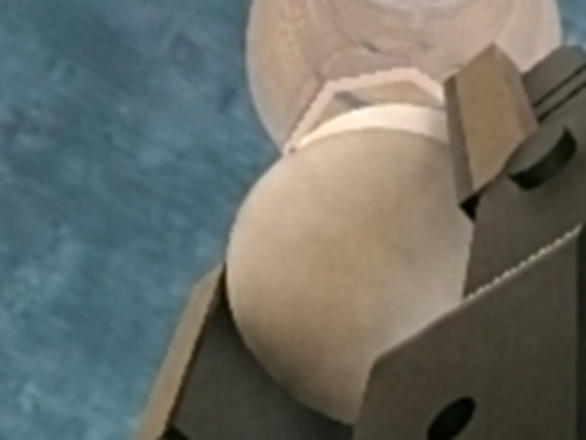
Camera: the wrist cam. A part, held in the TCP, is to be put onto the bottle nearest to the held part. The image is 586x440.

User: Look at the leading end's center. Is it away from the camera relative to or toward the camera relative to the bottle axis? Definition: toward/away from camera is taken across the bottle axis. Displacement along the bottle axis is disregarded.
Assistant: Away
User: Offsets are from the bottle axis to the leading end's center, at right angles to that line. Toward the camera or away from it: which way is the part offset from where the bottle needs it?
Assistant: Away
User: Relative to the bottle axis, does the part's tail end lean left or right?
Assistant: Left
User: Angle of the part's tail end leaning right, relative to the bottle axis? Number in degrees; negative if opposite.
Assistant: -7
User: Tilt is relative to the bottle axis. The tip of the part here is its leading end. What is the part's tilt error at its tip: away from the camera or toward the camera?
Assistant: The tip is off by 6° away from the camera.
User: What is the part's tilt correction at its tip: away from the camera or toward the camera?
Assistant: The tip needs 6° toward the camera.
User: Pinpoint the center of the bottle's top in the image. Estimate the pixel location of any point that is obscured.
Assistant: (389, 169)
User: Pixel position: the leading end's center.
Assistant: (399, 245)
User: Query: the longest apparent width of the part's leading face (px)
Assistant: 284 px
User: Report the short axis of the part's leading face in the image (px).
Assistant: 268 px
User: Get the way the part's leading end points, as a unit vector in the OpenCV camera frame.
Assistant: [0.11, -0.31, 0.94]
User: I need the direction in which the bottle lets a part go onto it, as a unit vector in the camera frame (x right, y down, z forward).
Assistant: [0.01, -0.43, 0.90]
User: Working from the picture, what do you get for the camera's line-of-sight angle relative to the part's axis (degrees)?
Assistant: 19°
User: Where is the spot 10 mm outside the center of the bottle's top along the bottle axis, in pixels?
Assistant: (385, 201)
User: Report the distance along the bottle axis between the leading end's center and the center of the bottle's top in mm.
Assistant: 12.6 mm
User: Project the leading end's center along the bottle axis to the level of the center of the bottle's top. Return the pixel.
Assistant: (402, 202)
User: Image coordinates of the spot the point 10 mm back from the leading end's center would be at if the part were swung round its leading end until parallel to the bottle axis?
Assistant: (395, 287)
